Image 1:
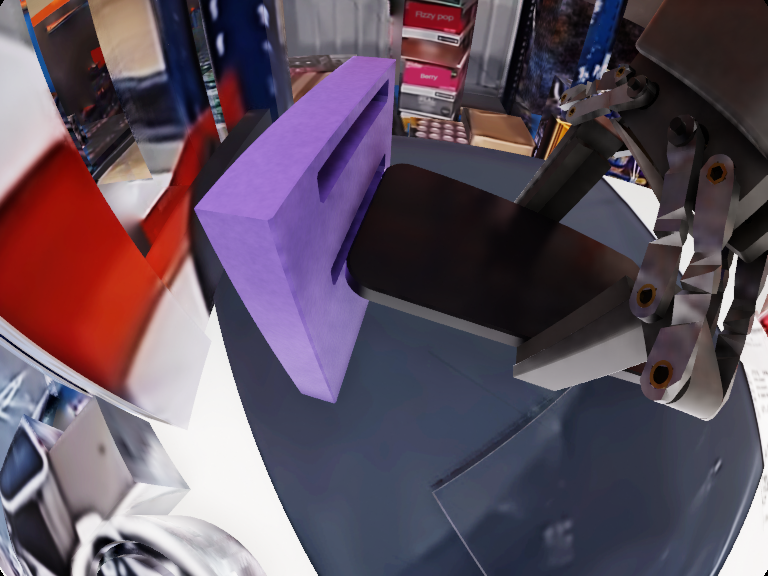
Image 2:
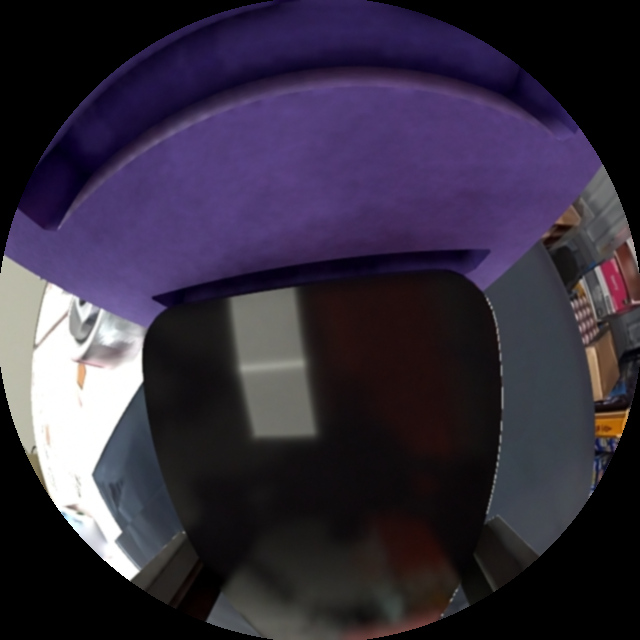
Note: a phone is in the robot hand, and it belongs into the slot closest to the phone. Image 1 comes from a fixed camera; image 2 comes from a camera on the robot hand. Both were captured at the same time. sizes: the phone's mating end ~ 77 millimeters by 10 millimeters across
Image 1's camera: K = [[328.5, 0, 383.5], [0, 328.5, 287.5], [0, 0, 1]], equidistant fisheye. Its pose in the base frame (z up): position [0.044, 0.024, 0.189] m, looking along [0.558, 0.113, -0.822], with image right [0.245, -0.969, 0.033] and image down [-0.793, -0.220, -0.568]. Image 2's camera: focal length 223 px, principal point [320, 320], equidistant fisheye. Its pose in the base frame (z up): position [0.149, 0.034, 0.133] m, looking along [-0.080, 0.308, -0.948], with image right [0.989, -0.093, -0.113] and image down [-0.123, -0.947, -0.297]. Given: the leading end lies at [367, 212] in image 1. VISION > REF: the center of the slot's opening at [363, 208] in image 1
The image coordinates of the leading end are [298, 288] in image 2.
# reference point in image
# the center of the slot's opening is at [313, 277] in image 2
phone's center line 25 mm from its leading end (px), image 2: [311, 419]
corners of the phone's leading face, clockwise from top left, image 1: [387, 163], [384, 178], [340, 277], [343, 261]
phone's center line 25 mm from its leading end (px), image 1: [423, 230]
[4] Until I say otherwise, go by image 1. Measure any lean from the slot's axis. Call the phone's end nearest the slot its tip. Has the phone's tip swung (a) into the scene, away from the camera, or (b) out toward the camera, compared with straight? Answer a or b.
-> b
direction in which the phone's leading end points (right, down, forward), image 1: [-0.95, -0.31, -0.02]
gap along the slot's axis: 2.7 mm
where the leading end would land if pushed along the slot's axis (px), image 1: [361, 211]
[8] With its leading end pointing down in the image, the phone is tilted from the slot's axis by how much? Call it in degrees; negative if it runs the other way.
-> -7
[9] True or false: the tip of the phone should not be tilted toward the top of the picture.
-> True
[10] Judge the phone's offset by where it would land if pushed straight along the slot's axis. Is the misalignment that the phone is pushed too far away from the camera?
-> No
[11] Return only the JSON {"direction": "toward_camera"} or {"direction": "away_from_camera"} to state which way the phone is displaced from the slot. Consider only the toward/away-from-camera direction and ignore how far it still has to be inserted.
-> {"direction": "toward_camera"}
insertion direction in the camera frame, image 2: [-0.09, -0.95, 0.31]
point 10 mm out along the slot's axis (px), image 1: [385, 213]
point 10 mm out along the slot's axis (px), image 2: [317, 325]
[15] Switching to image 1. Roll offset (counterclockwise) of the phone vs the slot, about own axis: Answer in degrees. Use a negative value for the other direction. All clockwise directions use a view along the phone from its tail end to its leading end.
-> 0
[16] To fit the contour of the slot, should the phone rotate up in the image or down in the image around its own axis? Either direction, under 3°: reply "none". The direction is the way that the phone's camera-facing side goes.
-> none
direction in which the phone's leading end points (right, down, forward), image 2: [-0.10, -0.98, 0.15]
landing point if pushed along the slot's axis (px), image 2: [297, 276]
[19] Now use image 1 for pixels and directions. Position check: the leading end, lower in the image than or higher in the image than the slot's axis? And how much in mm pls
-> 1.0 mm lower
